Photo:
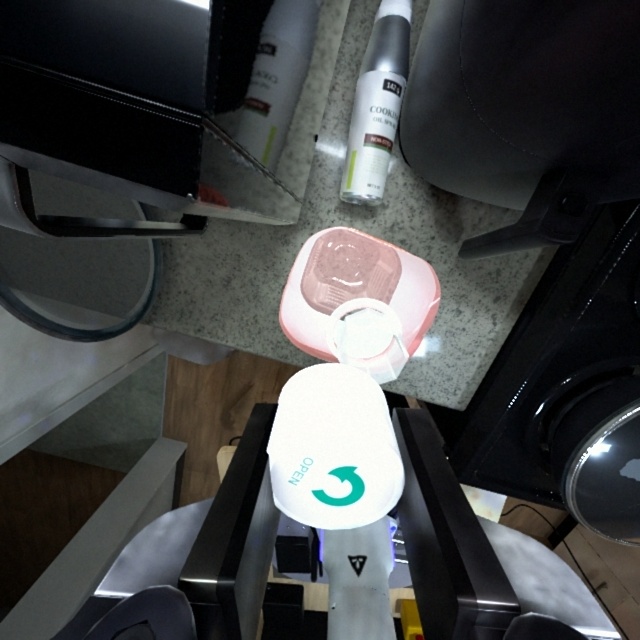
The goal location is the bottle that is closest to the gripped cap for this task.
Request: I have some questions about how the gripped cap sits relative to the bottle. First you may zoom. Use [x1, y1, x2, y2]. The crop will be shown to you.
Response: [210, 280, 480, 550]
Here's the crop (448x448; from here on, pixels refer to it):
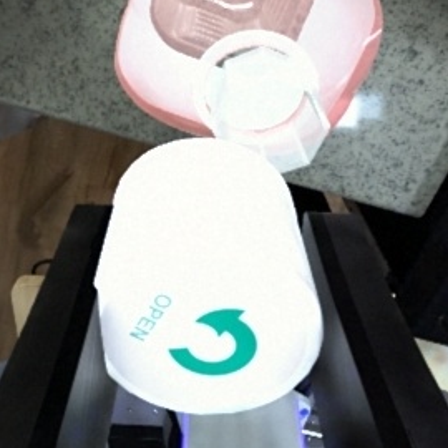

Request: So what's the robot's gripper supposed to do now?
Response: Move the gripped cap 15 mm right and 5 mm towards the camera. Then guide it straight on.
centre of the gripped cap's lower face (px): [202, 214]
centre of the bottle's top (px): [270, 127]
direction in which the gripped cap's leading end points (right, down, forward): [0.06, -0.33, 0.94]
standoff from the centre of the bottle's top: 20 mm
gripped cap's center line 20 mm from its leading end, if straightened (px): [199, 316]
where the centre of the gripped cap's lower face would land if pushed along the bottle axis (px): [204, 152]
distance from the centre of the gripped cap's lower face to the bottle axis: 16 mm
